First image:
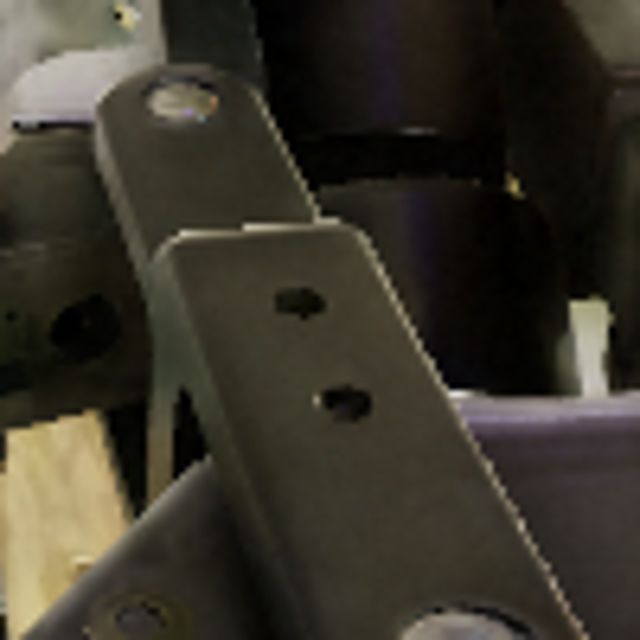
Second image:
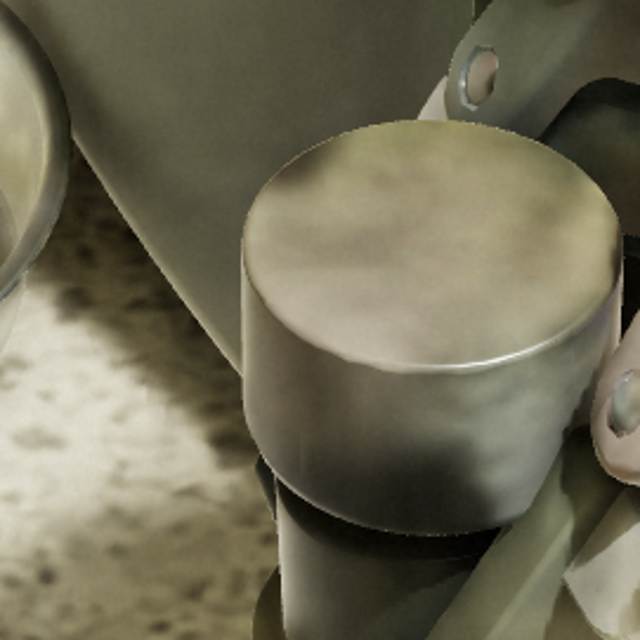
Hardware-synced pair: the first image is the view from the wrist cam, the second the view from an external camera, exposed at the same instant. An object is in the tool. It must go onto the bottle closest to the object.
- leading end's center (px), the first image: (383, 254)
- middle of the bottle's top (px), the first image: (371, 196)
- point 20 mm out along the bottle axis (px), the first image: (383, 413)
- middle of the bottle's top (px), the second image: (425, 461)
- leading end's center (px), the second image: (429, 414)
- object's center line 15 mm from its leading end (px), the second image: (432, 277)
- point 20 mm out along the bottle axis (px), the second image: (418, 275)
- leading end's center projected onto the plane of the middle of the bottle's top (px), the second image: (431, 465)
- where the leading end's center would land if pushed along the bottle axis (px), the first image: (379, 195)
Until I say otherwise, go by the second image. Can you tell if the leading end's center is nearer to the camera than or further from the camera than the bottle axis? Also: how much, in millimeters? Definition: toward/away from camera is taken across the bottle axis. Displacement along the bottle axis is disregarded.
nearer, 0.6 mm
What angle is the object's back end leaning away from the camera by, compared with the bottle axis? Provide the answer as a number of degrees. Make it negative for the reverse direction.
-2
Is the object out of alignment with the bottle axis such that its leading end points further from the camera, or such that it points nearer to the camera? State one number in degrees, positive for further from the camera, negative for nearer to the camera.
2
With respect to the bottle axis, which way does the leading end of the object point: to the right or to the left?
left
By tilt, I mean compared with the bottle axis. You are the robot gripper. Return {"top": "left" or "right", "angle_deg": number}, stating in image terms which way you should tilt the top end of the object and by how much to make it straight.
{"top": "left", "angle_deg": 2}
